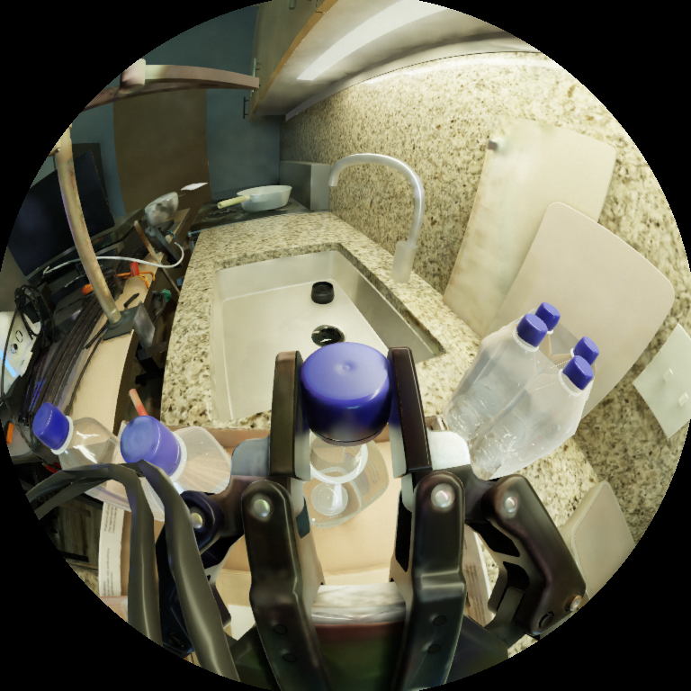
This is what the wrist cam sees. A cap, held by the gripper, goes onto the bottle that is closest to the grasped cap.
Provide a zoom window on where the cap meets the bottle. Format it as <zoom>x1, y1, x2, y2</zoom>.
<zoom>280, 370, 420, 510</zoom>
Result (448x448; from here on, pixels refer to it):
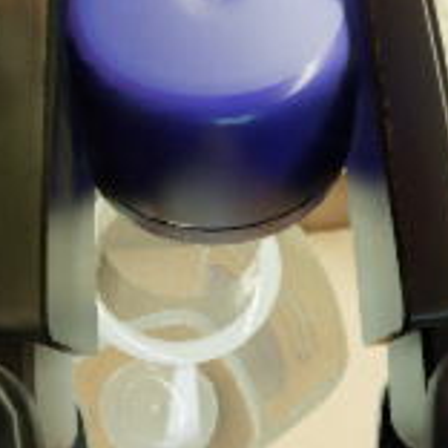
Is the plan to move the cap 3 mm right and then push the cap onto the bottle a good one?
No. That move goes the wrong way. Swing the cap's tail end 6° right and 7° to the near side, pivoting on its bottom. Move the cap 3 mm left. Then push it straight on.
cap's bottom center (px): (215, 135)
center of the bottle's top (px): (181, 219)
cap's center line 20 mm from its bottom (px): (211, 6)
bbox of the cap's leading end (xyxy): [83, 40, 347, 250]
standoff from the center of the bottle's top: 24 mm
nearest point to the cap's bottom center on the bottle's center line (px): (190, 133)
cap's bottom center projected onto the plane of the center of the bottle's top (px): (201, 220)
